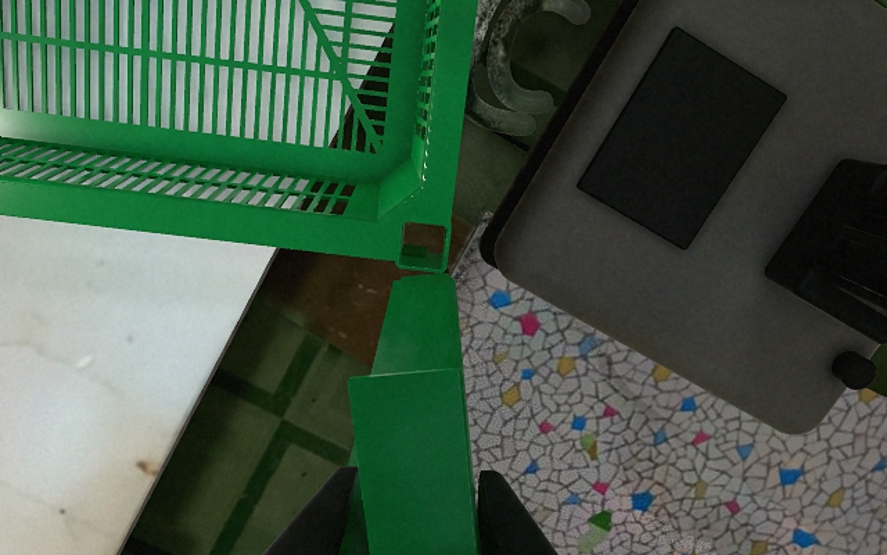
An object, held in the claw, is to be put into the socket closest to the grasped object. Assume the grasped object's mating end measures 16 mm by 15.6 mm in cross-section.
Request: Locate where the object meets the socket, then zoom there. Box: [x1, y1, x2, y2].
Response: [330, 220, 510, 400]
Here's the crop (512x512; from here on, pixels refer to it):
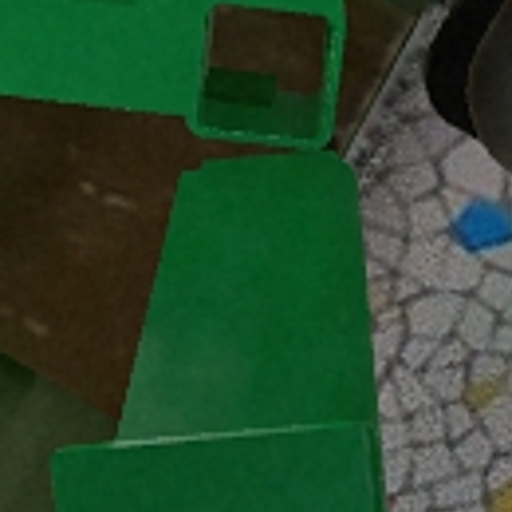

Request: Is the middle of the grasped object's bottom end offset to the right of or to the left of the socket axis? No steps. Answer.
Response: right

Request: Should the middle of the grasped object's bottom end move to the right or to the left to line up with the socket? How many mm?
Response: 2.2 mm left

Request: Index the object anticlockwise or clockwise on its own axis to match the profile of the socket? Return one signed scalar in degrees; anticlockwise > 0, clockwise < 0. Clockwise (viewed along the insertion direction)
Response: -12

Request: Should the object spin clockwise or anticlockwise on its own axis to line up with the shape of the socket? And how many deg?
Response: 12° clockwise

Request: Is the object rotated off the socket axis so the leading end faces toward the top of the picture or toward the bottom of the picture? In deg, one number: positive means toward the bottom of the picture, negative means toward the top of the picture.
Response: +1

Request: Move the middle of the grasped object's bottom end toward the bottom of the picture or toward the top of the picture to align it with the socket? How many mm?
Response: 11.1 mm up

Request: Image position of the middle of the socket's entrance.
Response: [265, 71]

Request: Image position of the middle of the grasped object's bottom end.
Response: [278, 220]

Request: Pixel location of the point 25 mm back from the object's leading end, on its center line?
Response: [274, 285]

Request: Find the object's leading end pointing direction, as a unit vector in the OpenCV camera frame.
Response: [-0.01, -0.24, 0.97]

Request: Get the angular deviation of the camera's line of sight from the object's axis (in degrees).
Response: 15

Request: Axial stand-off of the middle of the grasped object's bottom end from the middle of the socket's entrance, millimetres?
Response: Can't tell exactly from nearly end-on: probably 12 to 39 mm. A side view would settle it.

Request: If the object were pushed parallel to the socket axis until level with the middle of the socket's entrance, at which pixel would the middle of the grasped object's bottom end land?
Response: [282, 157]

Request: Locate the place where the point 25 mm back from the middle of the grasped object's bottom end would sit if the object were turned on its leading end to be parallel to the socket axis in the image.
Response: [273, 287]
